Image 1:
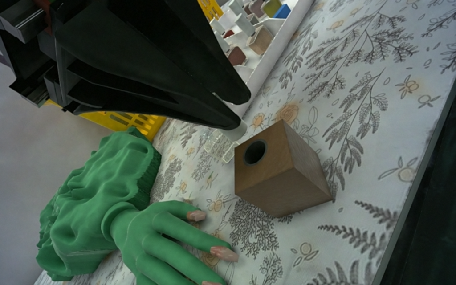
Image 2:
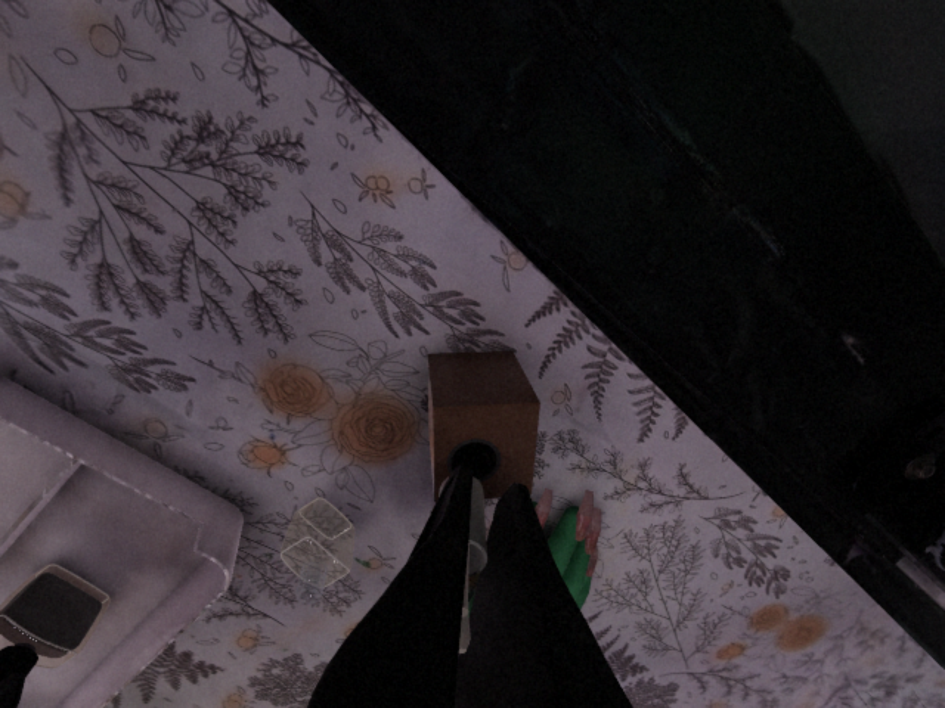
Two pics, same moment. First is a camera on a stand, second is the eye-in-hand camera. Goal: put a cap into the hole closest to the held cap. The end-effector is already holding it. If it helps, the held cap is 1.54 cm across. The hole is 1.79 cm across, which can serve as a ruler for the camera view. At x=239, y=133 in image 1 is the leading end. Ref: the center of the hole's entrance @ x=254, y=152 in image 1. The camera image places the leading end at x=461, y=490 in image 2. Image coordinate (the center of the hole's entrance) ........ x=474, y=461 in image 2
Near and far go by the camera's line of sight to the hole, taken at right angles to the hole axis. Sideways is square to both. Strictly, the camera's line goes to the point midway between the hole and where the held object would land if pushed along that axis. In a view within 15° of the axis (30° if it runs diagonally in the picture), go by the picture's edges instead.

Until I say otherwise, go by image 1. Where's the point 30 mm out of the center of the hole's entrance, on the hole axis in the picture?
x=223, y=128
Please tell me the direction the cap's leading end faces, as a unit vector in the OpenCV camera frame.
[0.67, 0.59, 0.45]
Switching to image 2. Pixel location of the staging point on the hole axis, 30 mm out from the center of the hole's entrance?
x=486, y=518
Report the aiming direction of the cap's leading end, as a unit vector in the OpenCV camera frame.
[-0.02, -0.39, 0.92]
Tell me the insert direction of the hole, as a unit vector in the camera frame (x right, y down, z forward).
[-0.13, -0.40, 0.91]
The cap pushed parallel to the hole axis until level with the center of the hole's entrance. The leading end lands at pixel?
x=456, y=462
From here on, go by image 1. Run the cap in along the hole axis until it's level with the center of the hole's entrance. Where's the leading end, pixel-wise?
x=254, y=144
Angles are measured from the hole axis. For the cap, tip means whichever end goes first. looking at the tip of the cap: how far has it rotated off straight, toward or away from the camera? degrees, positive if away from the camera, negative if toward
-4.8°
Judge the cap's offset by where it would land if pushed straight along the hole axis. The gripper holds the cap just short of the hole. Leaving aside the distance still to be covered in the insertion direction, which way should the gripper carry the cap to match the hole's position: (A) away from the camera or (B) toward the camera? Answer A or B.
B
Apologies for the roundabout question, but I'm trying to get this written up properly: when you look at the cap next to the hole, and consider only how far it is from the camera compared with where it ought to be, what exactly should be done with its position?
Move it closer to the camera
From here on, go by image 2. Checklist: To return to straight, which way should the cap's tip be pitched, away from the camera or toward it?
The tip should be pitched 1.8° toward the camera.
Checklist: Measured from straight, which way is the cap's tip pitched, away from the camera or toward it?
The tip is pitched 1.8° away from the camera.
